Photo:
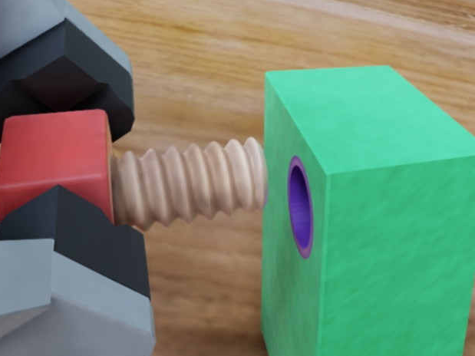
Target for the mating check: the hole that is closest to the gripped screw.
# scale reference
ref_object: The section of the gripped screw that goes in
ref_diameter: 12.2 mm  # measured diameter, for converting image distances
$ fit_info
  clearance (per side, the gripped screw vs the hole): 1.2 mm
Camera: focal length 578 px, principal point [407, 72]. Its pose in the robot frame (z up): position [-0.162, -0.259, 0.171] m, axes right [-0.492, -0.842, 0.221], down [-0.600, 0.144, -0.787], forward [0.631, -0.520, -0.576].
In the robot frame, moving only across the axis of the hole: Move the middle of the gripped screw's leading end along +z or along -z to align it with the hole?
-z
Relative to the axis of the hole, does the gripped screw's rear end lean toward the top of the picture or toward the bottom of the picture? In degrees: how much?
1° down
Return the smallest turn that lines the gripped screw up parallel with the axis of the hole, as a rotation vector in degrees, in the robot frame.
[0, 0, -2]
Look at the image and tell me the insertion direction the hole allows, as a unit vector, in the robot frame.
[-0.15, -0.99, 0.00]
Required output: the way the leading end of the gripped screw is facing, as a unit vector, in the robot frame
[-0.13, -0.99, 0.00]
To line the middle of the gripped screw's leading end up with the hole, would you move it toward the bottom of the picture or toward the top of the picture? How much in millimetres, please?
6.2 mm down
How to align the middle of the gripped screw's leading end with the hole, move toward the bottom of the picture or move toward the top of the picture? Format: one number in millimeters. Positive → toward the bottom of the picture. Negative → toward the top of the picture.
6.2
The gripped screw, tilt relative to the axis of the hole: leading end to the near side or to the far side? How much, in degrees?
1° to the far side
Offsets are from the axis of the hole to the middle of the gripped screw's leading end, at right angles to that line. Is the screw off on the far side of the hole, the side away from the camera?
No
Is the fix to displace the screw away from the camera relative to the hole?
Yes
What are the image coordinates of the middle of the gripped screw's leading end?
[261, 173]
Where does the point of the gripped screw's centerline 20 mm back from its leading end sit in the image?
[124, 193]
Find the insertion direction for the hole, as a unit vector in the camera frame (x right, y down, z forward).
[0.91, -0.05, 0.42]
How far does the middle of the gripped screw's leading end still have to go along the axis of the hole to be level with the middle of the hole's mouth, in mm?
7.4 mm
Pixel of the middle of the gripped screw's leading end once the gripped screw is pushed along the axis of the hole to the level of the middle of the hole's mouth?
[306, 168]
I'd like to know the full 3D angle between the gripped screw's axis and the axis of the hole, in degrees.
2
